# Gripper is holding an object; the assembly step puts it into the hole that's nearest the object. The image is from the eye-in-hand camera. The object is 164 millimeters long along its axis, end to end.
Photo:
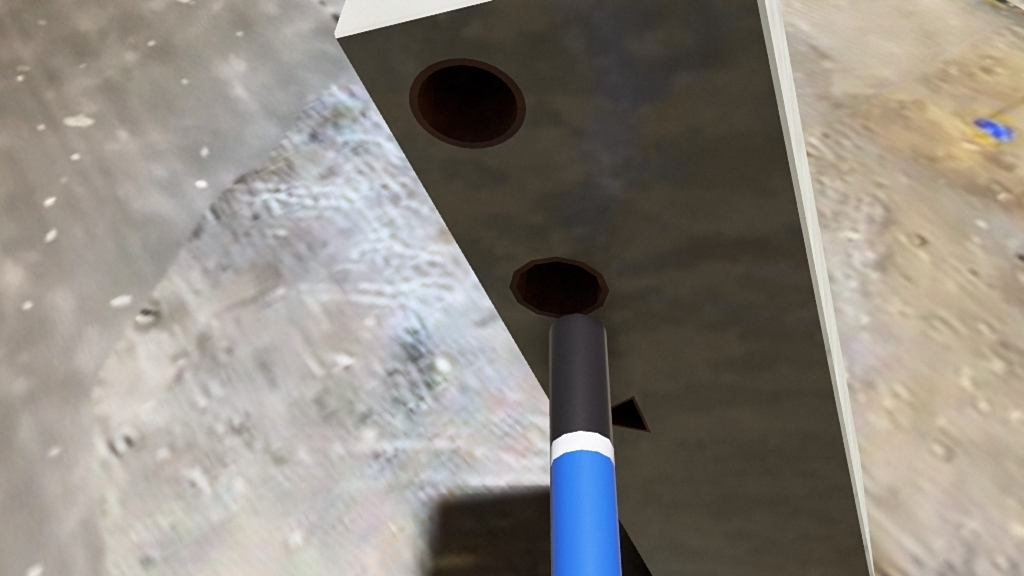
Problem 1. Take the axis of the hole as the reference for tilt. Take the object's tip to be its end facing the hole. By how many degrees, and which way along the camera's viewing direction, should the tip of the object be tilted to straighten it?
5.8° toward the camera
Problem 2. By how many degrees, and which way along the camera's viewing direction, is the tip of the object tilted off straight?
5.8° away from the camera
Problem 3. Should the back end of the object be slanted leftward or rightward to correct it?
It should be slanted leftward.
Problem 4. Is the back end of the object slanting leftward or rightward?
It slants rightward.
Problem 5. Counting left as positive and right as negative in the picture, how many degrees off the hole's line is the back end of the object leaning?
-5.0°
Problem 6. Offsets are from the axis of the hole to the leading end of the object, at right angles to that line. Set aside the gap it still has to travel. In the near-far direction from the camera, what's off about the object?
It's too far from the camera.
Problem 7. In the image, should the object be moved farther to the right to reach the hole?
No
